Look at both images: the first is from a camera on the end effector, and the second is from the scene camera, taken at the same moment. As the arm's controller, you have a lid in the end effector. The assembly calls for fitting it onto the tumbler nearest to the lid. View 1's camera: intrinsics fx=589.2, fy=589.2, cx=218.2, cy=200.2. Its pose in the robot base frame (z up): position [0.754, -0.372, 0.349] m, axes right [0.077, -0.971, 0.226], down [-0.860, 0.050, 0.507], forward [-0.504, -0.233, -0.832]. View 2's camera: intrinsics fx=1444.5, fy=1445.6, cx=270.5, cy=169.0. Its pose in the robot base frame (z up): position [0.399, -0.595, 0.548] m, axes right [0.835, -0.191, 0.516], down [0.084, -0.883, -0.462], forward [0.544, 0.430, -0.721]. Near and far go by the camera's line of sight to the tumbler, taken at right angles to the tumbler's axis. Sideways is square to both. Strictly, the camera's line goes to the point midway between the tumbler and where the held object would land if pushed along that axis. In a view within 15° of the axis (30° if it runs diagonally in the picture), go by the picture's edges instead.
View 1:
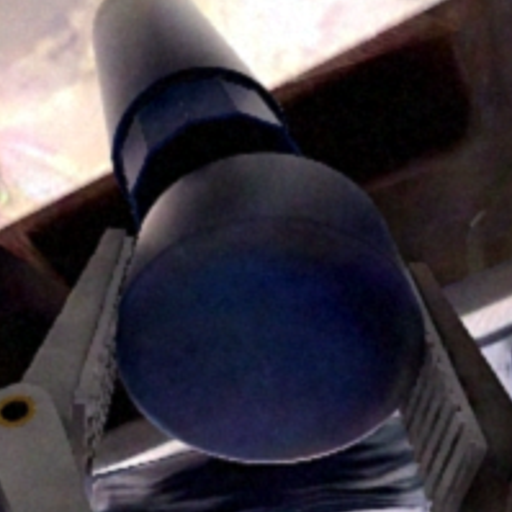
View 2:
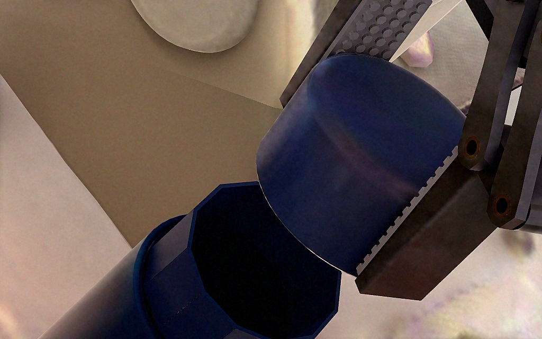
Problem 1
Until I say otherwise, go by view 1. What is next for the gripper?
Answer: Tilt the lid's rear end 12.3° right and 9.4° farther from the camera, pivoting on its leading end. Move the lid 0.16 cm left and 0.31 cm farther from the camera. Then guide it straight on.

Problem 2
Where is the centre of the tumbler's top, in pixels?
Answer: (222, 197)

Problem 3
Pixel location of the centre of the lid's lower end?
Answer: (262, 269)

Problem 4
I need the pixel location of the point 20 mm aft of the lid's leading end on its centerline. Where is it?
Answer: (265, 318)

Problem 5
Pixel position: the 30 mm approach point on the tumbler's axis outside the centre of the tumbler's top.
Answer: (247, 251)

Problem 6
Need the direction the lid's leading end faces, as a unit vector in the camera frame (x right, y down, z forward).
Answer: [0.03, -0.46, 0.89]

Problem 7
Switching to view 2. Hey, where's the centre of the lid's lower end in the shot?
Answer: (348, 203)

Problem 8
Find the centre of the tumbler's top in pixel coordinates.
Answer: (266, 260)

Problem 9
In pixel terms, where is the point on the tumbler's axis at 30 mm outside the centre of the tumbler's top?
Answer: (316, 220)

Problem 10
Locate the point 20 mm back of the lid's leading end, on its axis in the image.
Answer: (382, 159)

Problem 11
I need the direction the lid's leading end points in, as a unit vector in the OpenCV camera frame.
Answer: [-0.49, 0.67, 0.56]

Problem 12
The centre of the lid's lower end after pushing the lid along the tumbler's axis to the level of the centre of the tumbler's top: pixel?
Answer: (275, 261)

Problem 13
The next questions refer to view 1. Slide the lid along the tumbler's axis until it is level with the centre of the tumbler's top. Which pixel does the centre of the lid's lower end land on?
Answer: (223, 187)

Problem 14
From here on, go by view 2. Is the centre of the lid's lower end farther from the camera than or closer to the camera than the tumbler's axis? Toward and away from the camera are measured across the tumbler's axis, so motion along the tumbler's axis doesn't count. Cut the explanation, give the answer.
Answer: Farther

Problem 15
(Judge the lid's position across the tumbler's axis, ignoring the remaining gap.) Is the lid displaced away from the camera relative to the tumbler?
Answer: Yes
